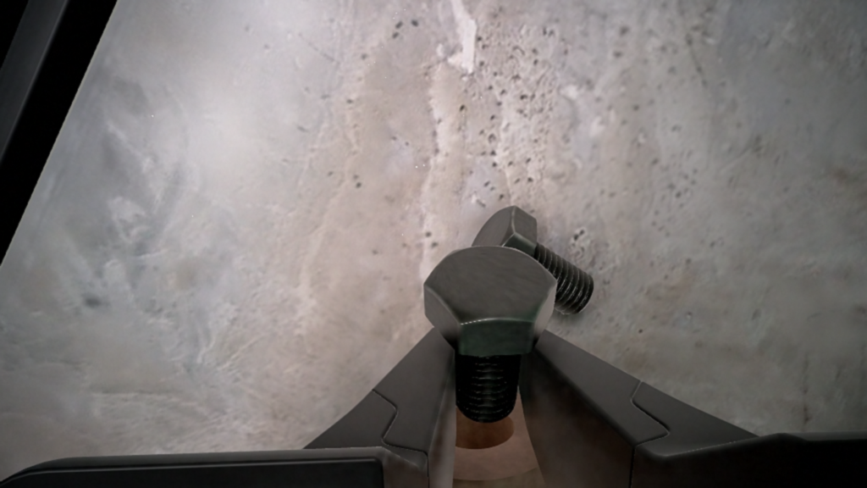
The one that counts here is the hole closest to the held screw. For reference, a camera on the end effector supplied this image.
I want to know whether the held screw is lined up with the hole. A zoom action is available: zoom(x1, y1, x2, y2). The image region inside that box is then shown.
zoom(280, 108, 660, 488)
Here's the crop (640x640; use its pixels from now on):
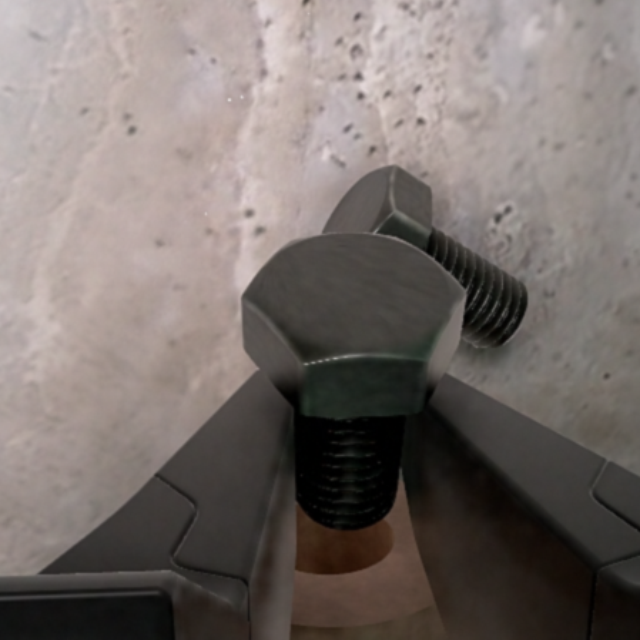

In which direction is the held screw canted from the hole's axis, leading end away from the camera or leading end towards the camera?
Away

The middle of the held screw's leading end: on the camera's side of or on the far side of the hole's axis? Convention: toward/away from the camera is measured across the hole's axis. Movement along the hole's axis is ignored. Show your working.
Leading end at (345, 491), hole at (326, 535)
Gap along the axis ≈ 12.2 mm
Pushed straight in, it lands at (346, 576)
Its miss has a component of 40.9 px towards the camera
Scale that way ≈ 4.08 px/mm
Offset = 40.9 / 4.08 = 10.0 mm
So: Camera's side

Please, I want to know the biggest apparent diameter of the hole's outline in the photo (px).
136

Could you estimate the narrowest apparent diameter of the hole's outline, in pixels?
73

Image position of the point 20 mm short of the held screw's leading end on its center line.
(351, 378)

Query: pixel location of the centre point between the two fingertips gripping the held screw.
(330, 407)

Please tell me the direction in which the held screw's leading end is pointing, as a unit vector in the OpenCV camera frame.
[0.02, 0.82, 0.57]

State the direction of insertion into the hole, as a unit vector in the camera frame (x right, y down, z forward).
[0.03, 0.98, 0.19]

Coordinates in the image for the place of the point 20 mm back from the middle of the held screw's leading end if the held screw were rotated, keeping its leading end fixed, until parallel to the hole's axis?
(343, 343)
